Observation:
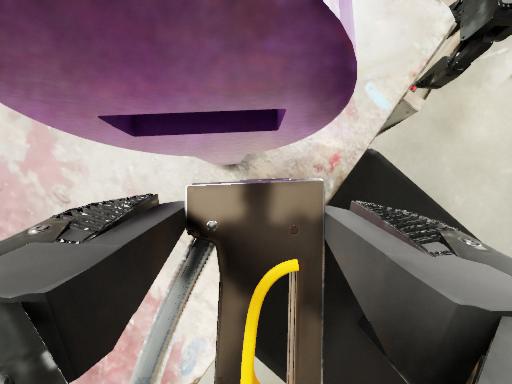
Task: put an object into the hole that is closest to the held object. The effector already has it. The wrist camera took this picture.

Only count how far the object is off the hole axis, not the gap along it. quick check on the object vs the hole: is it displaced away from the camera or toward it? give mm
away from the camera, 18.3 mm

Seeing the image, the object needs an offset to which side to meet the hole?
The left
